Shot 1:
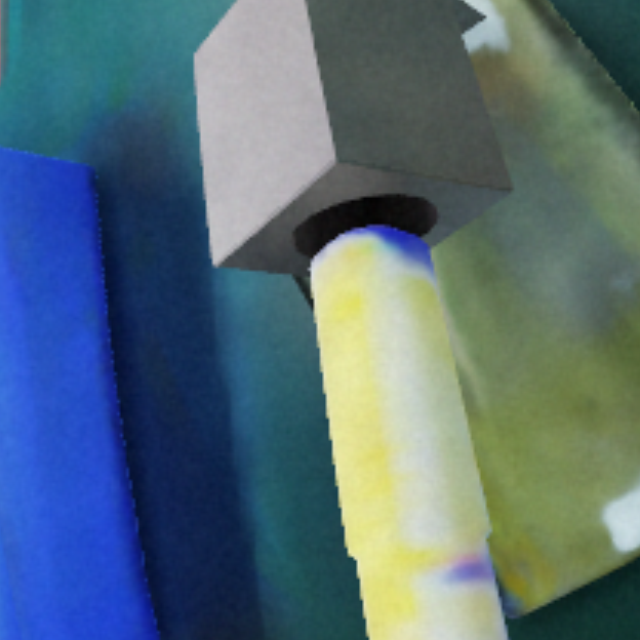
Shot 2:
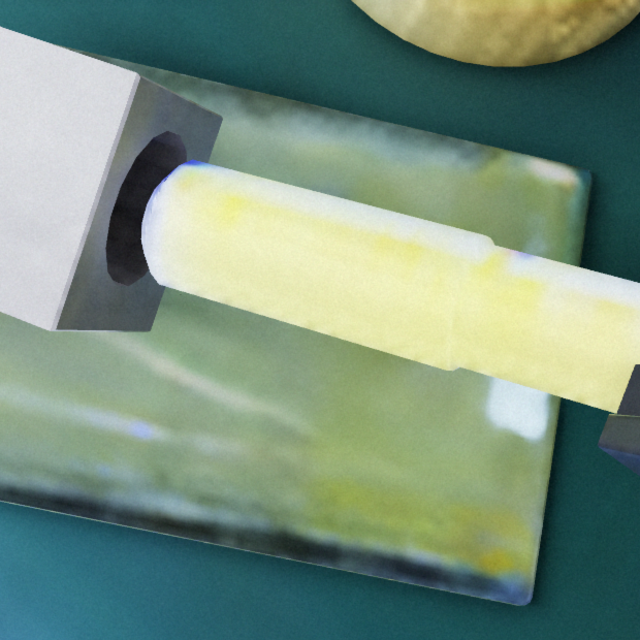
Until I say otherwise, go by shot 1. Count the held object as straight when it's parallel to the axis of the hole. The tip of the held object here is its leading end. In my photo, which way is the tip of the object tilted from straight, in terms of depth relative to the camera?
Away from the camera
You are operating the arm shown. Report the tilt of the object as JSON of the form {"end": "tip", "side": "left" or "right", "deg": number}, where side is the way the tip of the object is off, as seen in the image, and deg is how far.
{"end": "tip", "side": "right", "deg": 2.3}
